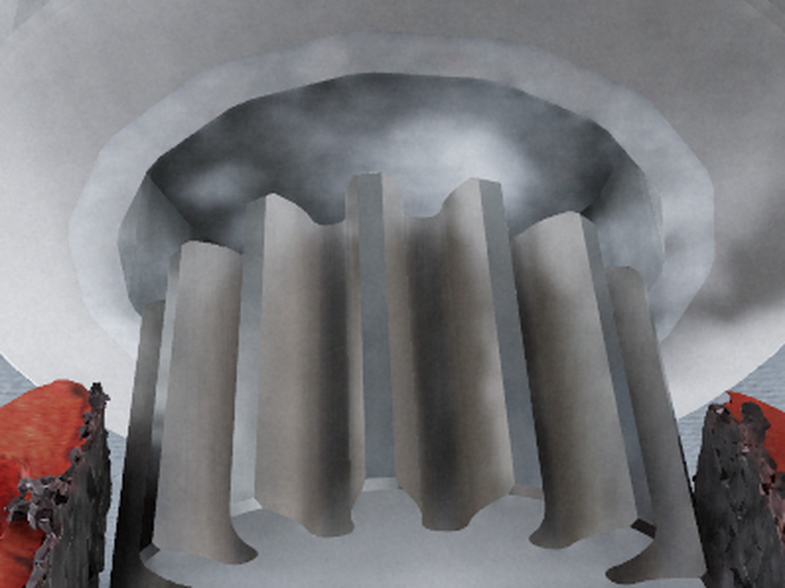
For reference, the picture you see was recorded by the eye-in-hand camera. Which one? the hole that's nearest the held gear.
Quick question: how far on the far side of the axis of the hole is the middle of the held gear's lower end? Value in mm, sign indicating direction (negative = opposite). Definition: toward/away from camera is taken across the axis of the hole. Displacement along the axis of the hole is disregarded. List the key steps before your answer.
Leading end at x=393, y=339, hole at x=389, y=268
Gap along the axis ≈ 1.8 mm
Pushed straight in, it lands at x=392, y=322
Its miss has a component of 54.0 px further from the camera
Scale that way ≈ 7.22 px/mm
Offset = 54.0 / 7.22 = 7.5 mm
=> 7.5
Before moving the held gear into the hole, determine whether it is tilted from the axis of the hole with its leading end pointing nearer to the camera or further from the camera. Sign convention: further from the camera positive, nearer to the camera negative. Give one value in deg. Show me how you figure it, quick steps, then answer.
If it were straight, the held gear would be seen about 55° from end-on
It's seen about 54° from end-on
Its back end leans 55 - 54 = 1° nearer to the camera, so its leading end points further from the camera
=> 1
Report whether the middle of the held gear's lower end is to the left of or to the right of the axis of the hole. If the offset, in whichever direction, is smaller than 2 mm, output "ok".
ok
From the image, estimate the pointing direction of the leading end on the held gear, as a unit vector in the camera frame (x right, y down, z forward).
[0.02, -0.70, 0.72]
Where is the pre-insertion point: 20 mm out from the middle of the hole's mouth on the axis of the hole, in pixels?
x=400, y=494
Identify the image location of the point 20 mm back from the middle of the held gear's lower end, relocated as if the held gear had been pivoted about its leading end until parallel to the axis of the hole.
x=405, y=566
